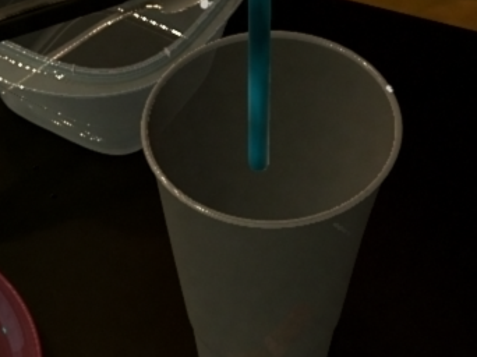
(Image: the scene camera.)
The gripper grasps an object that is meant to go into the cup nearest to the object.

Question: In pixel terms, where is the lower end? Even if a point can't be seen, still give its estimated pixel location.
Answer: [258, 165]

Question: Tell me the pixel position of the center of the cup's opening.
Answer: [271, 122]

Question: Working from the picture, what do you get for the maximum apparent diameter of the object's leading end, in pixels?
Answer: 20

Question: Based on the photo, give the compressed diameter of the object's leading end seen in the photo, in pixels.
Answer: 15

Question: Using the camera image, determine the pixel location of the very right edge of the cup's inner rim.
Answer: [396, 124]

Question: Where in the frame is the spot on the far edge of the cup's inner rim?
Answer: [273, 34]

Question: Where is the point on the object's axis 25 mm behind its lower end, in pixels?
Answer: [259, 118]

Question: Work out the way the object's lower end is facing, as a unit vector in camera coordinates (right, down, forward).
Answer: [0.07, 0.55, 0.83]

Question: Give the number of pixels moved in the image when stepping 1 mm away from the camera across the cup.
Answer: 2.0

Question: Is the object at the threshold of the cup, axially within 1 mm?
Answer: Yes

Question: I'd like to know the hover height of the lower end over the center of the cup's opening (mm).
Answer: 0

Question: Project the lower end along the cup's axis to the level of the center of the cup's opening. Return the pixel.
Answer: [258, 165]

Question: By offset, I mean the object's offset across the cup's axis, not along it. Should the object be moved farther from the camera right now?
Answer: Yes

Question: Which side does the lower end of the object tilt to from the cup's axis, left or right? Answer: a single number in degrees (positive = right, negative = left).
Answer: 0.6

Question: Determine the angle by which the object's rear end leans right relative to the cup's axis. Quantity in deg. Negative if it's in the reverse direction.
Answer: -0.6
